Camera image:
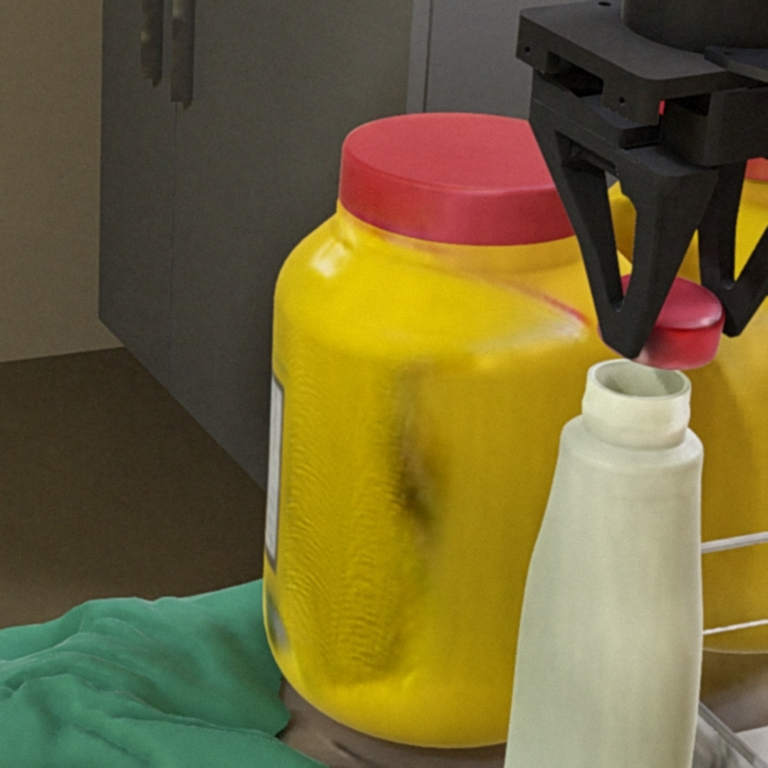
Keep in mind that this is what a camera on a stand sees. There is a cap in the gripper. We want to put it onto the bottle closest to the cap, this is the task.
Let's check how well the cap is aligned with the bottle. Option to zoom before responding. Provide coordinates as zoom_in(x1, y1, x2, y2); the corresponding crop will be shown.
zoom_in(490, 190, 740, 440)
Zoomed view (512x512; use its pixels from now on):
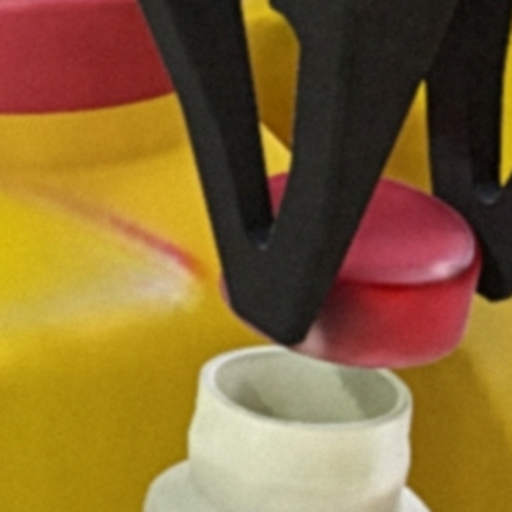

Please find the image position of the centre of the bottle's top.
(306, 385)

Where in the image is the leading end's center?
(342, 303)

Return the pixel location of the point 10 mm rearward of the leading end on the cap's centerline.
(355, 246)

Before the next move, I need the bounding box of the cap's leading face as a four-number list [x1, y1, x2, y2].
[219, 239, 465, 369]

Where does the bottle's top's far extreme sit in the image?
(311, 345)

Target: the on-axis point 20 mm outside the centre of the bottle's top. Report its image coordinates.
(319, 266)

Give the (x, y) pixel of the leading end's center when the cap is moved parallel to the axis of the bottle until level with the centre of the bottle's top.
(330, 401)

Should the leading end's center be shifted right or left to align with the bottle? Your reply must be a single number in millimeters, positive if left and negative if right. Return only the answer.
4.1

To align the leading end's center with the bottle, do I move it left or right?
left

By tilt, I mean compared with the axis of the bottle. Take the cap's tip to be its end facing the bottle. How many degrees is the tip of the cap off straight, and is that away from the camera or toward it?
7°, away from the camera

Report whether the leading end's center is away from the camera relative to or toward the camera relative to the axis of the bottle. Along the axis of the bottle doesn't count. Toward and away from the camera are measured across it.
toward

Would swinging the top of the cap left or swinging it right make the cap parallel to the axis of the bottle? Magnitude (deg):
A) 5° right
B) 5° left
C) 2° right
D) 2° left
B

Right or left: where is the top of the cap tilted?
right

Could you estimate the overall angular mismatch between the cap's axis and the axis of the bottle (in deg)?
9°
